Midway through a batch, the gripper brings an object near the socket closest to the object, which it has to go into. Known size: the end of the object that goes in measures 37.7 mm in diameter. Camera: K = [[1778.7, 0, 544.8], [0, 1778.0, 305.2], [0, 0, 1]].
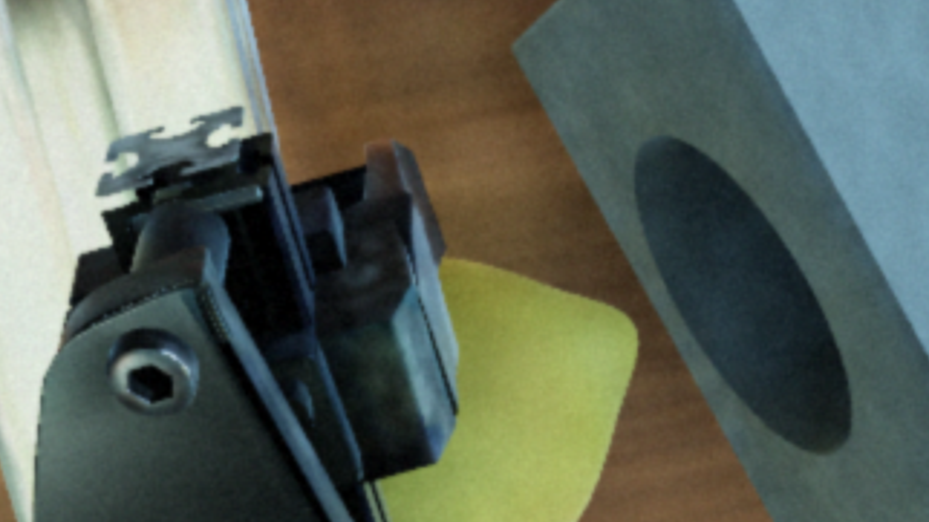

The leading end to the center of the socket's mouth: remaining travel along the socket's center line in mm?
12.4 mm

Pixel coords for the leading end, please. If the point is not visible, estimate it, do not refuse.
(634, 325)

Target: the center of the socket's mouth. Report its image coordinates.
(737, 298)

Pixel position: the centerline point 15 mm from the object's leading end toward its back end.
(506, 390)

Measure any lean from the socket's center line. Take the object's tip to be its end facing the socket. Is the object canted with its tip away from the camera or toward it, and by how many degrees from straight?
Tip toward the camera, 11°

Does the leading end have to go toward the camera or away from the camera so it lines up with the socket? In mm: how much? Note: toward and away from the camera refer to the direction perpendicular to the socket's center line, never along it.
away, 2.8 mm

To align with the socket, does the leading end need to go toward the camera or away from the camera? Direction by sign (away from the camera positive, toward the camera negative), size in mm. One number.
2.8

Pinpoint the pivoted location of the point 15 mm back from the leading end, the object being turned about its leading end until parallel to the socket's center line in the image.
(513, 396)

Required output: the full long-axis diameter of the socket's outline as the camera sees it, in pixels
365 px

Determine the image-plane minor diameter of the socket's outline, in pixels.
126 px

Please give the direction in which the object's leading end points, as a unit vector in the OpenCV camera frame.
[0.89, -0.45, 0.06]
